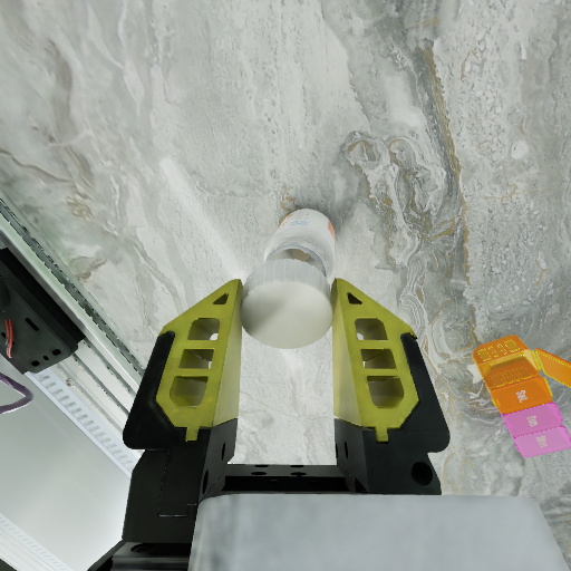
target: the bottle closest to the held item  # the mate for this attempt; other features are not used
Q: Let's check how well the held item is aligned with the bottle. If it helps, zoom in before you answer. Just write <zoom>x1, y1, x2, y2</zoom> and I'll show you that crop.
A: <zoom>210, 210, 360, 360</zoom>
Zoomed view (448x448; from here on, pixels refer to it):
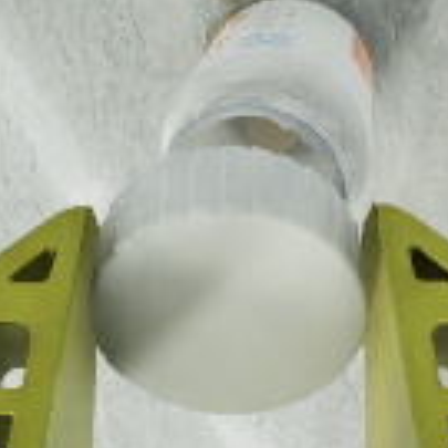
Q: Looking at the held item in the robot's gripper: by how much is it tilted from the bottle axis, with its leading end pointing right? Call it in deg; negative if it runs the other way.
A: -11
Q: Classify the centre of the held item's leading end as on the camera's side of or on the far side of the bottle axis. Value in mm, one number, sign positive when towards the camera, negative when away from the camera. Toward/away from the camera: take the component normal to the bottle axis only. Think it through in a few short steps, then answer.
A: Leading end at (229, 256), bottle at (250, 196)
Gap along the axis ≈ 28.7 mm
Pushed straight on, it lands at (252, 186)
Its miss has a component of 9.5 px towards the camera
Scale that way ≈ 4.91 px/mm
Offset = 9.5 / 4.91 = 1.9 mm
Final answer: 1.9
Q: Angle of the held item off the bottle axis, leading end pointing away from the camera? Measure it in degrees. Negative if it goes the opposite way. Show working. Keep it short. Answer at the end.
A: Leading end at (229, 256)
10 mm back along its center line: (229, 298)
If it were straight, that would be at (219, 287)
The difference has a component of 8.9 px away from the camera
At about 5.79 px/mm, that's 8.9 / 5.79 = 1.5 mm
Its rear end leans asin(1.5 / 10) = 9° that way, so its leading end points towards the camera
Final answer: -9
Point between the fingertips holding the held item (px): (230, 216)
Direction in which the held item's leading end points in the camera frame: [0.01, -0.60, 0.80]
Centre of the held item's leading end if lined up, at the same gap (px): (227, 267)
